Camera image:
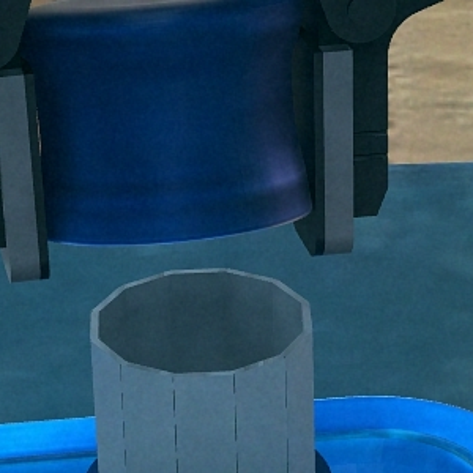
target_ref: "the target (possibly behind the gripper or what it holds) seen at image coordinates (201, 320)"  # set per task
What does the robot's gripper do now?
Swing the held cap's top 3 degrees right and 18 degrees to the near side, pivoting on its lower end. Shift the held cap 4 mm right and 11 mm to the far side. Then slide it straight on.
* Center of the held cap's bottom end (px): (176, 220)
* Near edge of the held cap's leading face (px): (174, 243)
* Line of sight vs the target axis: 61 degrees
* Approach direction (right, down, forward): [0.03, 0.88, 0.47]
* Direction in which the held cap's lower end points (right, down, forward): [0.09, 0.98, 0.18]
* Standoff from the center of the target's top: 26 mm
